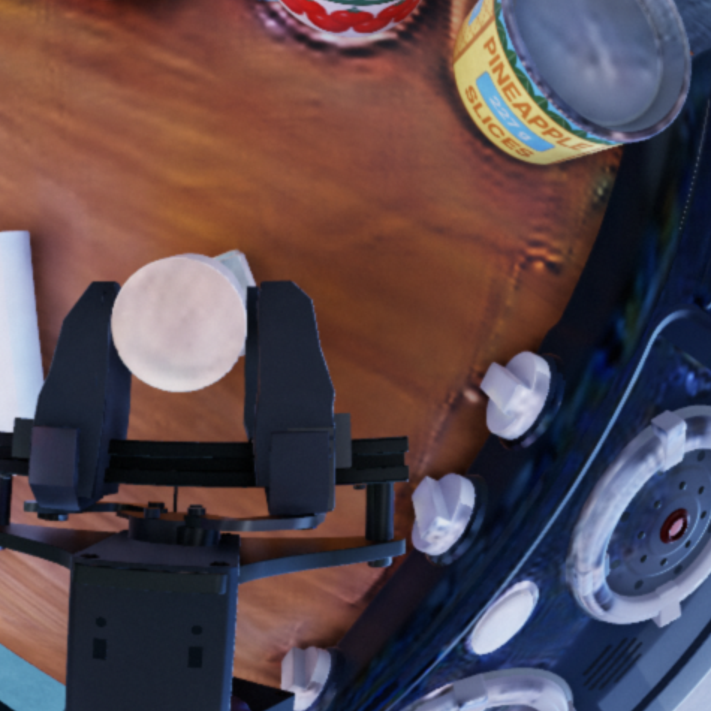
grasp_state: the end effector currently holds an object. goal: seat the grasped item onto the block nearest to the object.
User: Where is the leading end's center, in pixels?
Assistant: [190, 309]
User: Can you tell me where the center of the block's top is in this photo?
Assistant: [208, 317]
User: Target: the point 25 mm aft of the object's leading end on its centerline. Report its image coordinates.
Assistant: [180, 323]
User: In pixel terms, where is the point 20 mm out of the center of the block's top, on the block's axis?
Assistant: [196, 328]
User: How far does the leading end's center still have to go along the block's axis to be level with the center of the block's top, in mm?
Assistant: Unclear from nearly end-on: probably 13 to 31 mm. A look from the side would help.
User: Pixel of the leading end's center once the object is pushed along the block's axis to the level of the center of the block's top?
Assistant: [202, 300]
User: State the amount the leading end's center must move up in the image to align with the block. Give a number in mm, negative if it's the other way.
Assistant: -4.9
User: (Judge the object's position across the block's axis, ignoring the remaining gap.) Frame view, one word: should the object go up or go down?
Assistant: down
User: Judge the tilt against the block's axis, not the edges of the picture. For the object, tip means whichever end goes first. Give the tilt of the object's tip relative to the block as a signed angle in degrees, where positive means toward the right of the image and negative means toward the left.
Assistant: -6°
